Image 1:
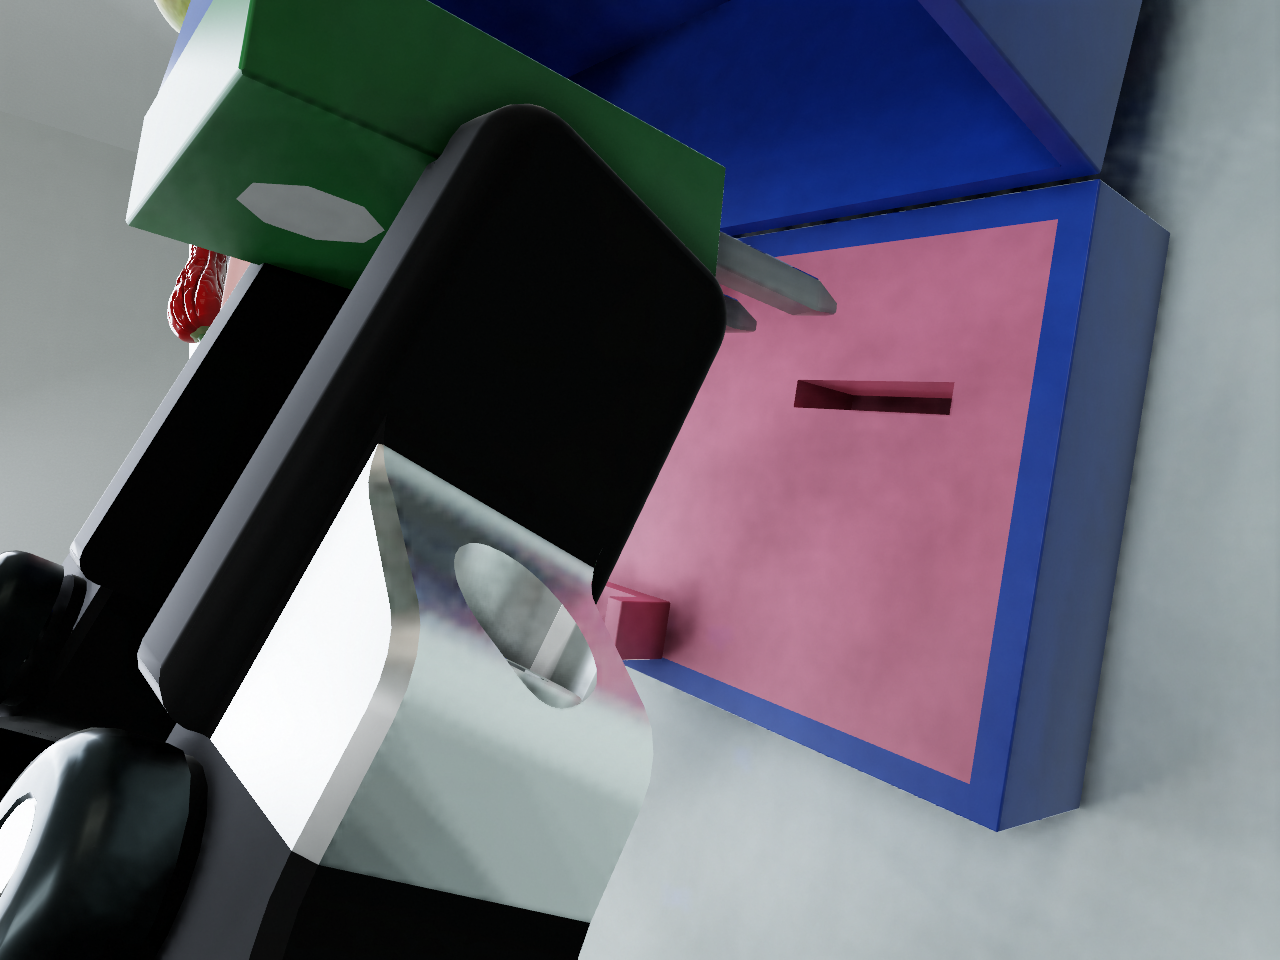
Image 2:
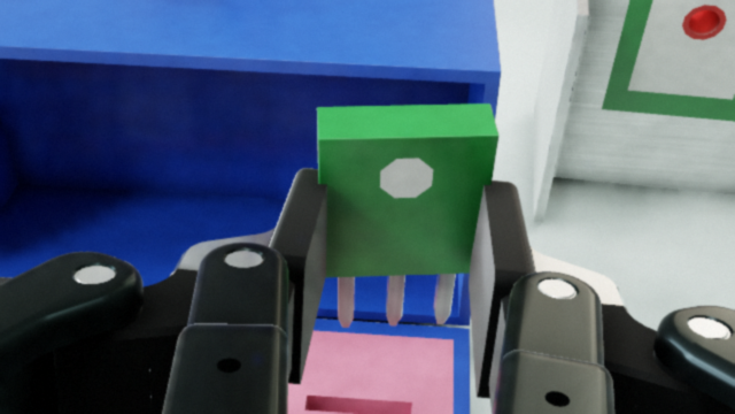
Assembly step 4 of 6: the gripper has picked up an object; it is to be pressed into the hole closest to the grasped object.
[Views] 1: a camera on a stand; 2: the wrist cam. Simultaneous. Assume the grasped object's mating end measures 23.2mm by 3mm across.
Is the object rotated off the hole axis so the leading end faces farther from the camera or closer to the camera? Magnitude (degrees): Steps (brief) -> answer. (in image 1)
If it were straight, the object would be seen about 46° from end-on
It's seen about 46° from end-on
Its back end leans 46 - 46 = 0°
Answer: 0 degrees
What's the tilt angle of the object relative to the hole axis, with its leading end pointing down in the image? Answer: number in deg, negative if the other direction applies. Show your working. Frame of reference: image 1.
Leading end at (752, 326)
50 mm back along its center line: (247, 124)
If it were straight, that would be at (238, 161)
The difference has a component of 38.8 px up in the image
At about 15.5 px/mm, that's 38.8 / 15.5 = 2.5 mm
Its back end leans asin(2.5 / 50) = 3° that way, so its leading end points down in the image
Answer: +3
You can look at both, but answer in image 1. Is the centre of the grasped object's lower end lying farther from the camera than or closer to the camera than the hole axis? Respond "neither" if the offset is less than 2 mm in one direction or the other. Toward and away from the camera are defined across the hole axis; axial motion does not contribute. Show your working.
Image 1: leading end at (752, 326), hole at (867, 395)
Image 2: leading end at (393, 324), hole at (358, 406)
Let g be the gap along the axis, d the offset away from image 1's camera, and s the offset downward in image 1
s ≈ -3.8 mm
In image 1 it looks 13.2 mm out along the axis: 0.61 g + 0.79 d + 0.02 s = 13.2
In image 2 it looks 7.2 mm across the axis (right is positive): -0.95 d - 0.3 s = 7.2
Solving: g = 30.0 mm, d = -6.4 mm
Answer: closer
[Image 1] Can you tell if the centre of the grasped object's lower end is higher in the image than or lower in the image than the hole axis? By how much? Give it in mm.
3.8 mm higher
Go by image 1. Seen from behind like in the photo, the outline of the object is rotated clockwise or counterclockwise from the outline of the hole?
counterclockwise
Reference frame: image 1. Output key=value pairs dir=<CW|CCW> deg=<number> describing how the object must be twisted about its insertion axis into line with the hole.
dir=CW deg=8
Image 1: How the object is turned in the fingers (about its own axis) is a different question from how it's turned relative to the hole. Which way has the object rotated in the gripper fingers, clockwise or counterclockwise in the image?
Counterclockwise
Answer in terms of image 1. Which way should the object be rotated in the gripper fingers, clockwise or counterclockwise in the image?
Clockwise
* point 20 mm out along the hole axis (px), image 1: (764, 366)
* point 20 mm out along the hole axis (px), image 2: (358, 357)
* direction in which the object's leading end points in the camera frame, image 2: [-0.02, 0.72, 0.69]
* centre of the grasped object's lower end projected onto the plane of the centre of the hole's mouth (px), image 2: (389, 399)
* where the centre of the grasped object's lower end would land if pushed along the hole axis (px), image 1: (916, 379)
